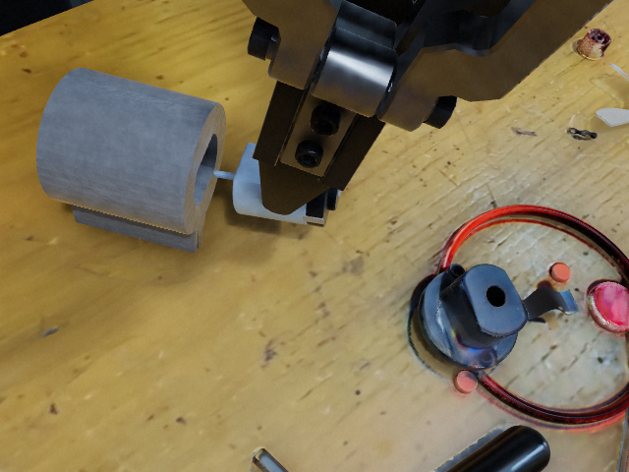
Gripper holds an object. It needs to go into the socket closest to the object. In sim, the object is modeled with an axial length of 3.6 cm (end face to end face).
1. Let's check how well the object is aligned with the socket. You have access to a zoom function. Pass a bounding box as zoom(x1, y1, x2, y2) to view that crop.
zoom(110, 30, 340, 260)
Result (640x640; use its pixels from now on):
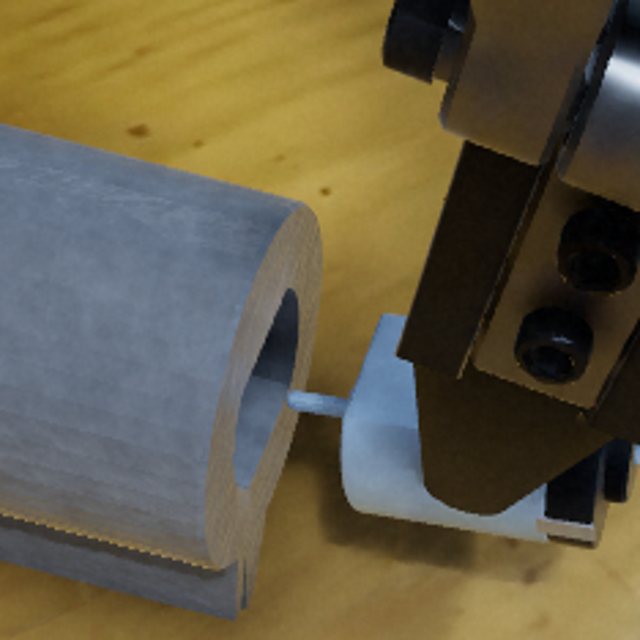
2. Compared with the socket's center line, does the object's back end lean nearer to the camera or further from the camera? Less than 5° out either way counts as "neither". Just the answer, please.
nearer
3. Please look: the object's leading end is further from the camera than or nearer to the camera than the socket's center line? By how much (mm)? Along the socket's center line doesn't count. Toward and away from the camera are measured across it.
further, 0.1 mm
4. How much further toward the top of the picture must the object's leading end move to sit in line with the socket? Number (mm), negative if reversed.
0.4
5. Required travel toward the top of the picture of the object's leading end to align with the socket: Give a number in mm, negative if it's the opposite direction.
0.4
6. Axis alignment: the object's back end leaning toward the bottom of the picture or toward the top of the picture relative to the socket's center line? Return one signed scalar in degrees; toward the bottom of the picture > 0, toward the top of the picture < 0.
-5.3
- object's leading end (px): [289, 399]
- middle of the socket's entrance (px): [267, 389]
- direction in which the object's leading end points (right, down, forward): [-0.98, -0.17, 0.13]
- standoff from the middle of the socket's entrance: 2.4 mm
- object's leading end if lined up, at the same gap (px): [290, 395]
